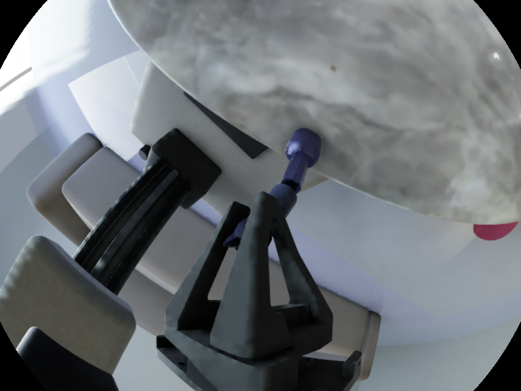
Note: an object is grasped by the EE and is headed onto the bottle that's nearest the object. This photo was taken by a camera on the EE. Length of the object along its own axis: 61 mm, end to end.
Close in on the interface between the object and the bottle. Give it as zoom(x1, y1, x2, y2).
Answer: zoom(230, 140, 330, 240)
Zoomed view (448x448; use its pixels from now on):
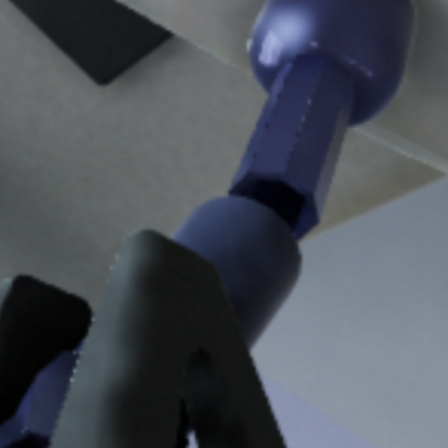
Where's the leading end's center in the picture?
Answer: (241, 251)
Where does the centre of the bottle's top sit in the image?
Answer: (273, 207)
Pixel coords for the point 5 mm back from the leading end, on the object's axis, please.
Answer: (229, 267)
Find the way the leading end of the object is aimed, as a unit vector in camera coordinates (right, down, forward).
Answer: [0.47, -0.49, 0.74]
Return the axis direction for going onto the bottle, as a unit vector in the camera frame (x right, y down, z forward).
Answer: [0.35, -0.69, 0.64]
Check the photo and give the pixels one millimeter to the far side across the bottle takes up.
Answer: 4.3
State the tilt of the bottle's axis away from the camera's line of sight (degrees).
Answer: 44 degrees
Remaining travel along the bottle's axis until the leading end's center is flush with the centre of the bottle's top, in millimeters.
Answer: 10 mm
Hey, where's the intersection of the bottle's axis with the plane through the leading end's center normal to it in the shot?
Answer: (257, 248)
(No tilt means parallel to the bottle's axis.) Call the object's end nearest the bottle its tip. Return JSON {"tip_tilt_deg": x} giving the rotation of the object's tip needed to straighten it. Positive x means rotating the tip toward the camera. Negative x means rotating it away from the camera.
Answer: {"tip_tilt_deg": 11}
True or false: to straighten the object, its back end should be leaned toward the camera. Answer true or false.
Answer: false
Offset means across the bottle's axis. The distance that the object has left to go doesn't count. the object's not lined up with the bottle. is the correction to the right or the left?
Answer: to the right
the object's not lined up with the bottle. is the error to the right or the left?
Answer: to the left
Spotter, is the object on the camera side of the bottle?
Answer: No
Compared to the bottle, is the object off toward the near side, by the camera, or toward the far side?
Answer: Toward the far side, 2 mm.
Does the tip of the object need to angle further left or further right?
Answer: Further left
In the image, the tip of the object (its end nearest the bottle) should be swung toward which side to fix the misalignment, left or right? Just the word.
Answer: left
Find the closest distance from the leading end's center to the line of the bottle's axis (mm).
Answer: 3 mm
